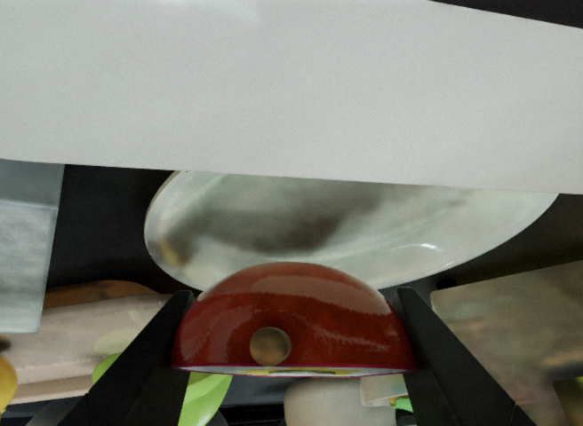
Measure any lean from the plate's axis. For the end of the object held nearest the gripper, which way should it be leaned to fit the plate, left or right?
right
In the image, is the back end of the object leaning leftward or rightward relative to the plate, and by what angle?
Leftward, 8°
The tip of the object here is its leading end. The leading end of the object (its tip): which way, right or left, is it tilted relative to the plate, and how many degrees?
Right, 8°
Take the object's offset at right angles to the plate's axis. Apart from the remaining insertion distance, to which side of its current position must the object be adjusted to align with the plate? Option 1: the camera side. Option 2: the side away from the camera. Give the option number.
1
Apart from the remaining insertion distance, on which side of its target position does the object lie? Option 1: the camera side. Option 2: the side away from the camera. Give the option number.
2
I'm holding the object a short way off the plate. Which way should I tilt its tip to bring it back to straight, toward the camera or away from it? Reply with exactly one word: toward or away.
away
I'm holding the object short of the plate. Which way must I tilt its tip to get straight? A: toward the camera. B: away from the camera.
B
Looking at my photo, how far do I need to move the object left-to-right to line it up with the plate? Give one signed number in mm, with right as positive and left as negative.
+14.9 mm
